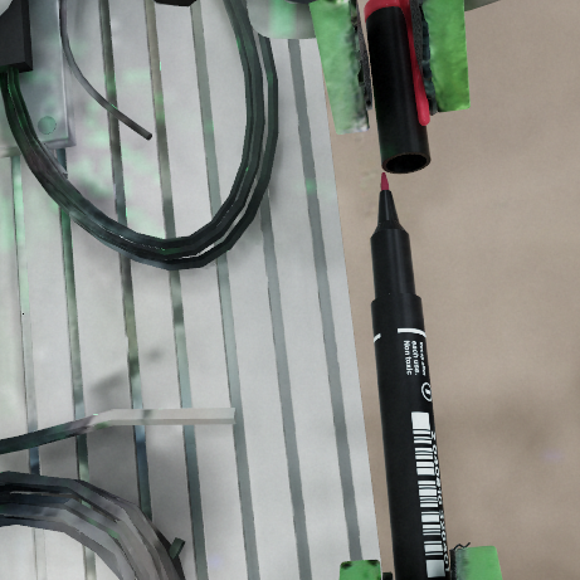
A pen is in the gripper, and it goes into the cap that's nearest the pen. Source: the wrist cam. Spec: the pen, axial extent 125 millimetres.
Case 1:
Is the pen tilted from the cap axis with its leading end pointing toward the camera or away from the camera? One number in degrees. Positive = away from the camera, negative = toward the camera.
8
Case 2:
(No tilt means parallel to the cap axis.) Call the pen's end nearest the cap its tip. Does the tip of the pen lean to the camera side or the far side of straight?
It leans to the far side, by 8°.
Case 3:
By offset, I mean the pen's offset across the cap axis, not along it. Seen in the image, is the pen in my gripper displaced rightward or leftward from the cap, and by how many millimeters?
Leftward, 5.2 mm
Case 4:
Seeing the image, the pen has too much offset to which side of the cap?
The left
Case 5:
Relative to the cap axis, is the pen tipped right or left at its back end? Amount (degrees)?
1° left
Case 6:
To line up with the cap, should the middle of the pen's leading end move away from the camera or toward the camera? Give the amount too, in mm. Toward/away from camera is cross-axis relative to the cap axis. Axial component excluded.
2.2 mm toward
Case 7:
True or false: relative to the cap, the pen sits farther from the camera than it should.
True
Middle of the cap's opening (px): (406, 163)
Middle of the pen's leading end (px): (383, 172)
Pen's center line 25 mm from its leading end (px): (393, 276)
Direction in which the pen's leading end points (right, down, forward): [-0.08, -0.96, 0.27]
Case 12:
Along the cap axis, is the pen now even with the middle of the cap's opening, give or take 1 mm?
Yes
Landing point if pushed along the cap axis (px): (383, 171)
